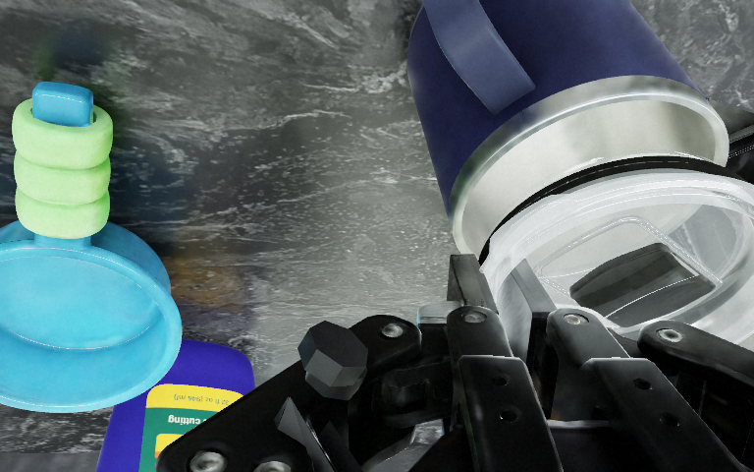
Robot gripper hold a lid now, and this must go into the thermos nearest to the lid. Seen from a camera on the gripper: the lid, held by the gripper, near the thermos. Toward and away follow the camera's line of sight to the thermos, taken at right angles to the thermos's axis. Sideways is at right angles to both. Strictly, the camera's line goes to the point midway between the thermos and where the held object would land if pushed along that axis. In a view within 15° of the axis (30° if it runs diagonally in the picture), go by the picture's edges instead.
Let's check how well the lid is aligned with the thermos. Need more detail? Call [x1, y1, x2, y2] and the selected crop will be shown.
[344, 0, 754, 410]
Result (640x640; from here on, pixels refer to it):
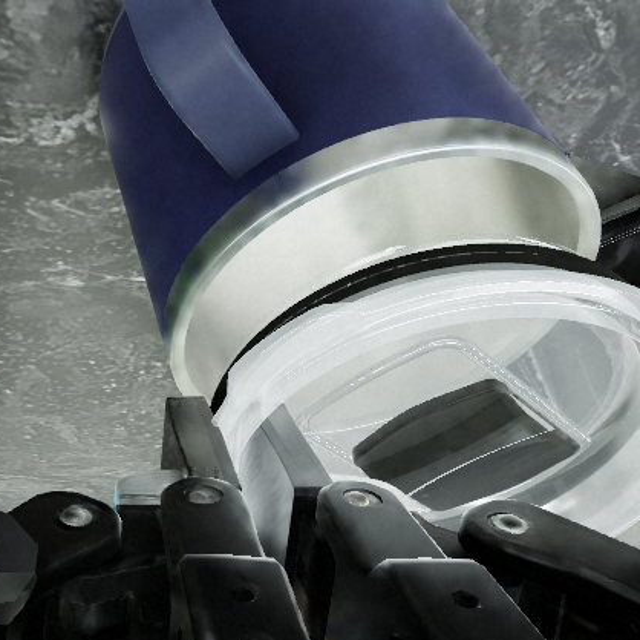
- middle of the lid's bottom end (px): [411, 390]
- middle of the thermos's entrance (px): [379, 319]
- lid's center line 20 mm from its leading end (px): [443, 470]
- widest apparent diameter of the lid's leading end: 431 px
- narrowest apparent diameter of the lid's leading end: 262 px
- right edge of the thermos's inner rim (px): [589, 225]
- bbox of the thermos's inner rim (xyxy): [184, 157, 587, 434]
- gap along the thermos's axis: 18 mm
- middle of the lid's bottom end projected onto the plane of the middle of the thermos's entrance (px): [378, 321]
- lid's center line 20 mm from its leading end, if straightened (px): [453, 476]
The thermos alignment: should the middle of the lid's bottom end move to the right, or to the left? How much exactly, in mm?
0 mm
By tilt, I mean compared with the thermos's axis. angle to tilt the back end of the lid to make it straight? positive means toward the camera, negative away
-9.6°
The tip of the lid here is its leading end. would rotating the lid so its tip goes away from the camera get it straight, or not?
no
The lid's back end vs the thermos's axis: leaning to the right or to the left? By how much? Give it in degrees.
left, 3.4°
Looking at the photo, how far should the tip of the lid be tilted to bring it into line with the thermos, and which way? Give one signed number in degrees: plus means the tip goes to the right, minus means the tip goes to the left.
-3.4°
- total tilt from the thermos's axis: 10.2°
